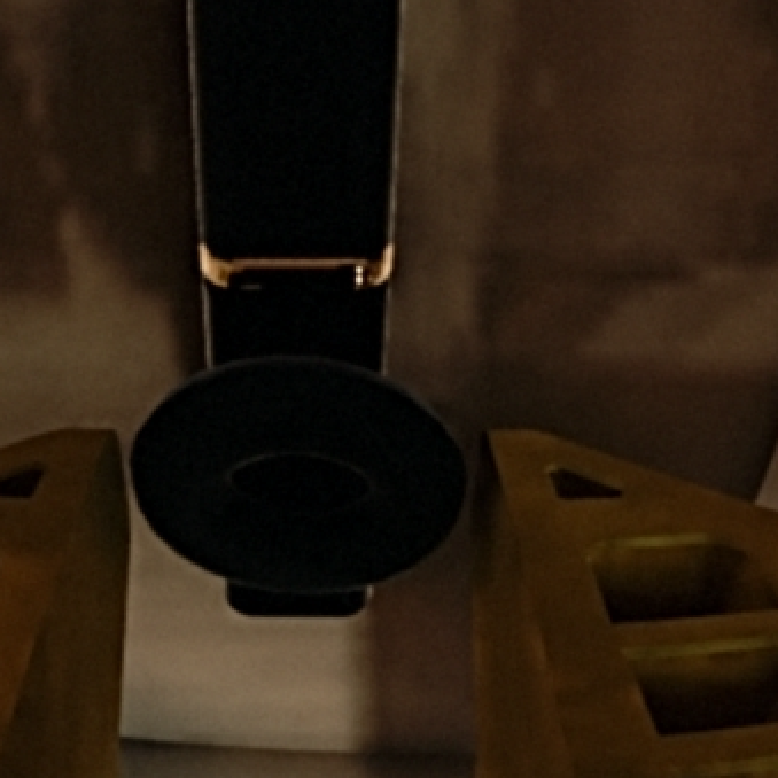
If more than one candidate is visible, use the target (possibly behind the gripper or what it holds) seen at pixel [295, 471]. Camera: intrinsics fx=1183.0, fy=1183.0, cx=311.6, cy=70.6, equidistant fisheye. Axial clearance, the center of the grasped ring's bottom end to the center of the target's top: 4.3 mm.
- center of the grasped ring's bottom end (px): (300, 453)
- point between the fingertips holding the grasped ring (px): (299, 465)
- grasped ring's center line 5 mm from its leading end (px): (299, 502)
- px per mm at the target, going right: 11.5
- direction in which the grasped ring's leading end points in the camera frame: [0.01, -0.55, 0.84]
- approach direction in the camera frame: [0.01, -0.47, 0.88]
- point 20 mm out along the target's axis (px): (291, 661)
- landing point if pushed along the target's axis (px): (300, 416)
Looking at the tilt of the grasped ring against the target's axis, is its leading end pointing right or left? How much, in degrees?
0°
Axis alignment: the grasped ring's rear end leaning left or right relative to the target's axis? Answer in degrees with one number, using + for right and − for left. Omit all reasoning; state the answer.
0
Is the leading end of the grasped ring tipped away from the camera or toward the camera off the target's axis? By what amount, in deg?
toward, 5°
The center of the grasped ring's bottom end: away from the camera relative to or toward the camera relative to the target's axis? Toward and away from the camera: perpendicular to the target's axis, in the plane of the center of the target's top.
toward
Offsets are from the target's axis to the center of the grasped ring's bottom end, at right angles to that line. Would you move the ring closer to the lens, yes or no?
No
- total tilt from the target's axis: 5°
